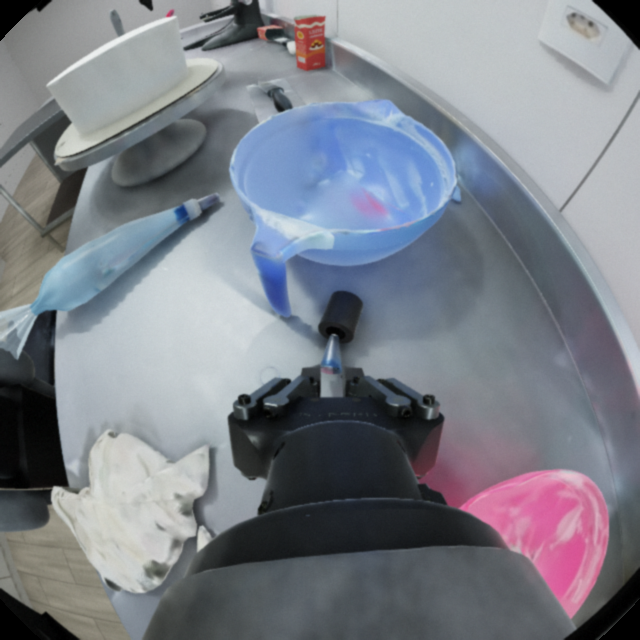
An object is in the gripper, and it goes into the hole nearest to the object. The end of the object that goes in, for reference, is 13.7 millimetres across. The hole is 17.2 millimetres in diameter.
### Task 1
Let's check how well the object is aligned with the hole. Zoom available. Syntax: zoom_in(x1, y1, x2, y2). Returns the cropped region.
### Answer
zoom_in(270, 300, 370, 400)
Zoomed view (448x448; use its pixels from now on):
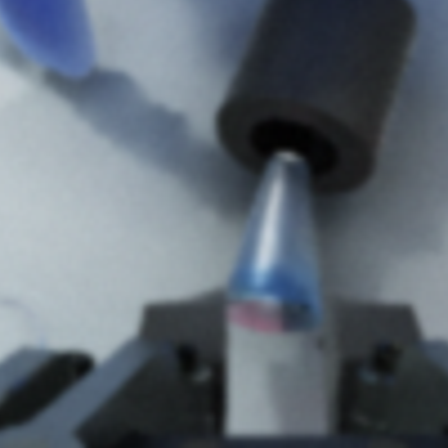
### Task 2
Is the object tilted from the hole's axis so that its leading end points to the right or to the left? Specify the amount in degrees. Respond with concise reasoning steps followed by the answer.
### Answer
Leading end at [289, 155]
30 mm back along its center line: [271, 313]
If it were straight, that would be at [237, 298]
The difference has a component of 37.7 px to the right
At about 5.89 px/mm, that's 37.7 / 5.89 = 6.4 mm
Its back end leans asin(6.4 / 30) = 12° that way, so its leading end points to the left
=> left, 12°
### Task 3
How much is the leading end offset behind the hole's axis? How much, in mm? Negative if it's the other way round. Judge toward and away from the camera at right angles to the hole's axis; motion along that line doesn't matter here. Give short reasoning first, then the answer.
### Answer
Leading end at [289, 155], hole at [293, 147]
Gap along the axis ≈ 1.7 mm
Pushed straight in, it lands at [292, 147]
Its miss has a component of 0.4 px away from the viewer
Scale that way ≈ 2.9 px/mm
Offset = 0.4 / 2.9 = 0.1 mm
=> 0.1
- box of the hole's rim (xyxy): [248, 118, 339, 175]
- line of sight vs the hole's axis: 59°
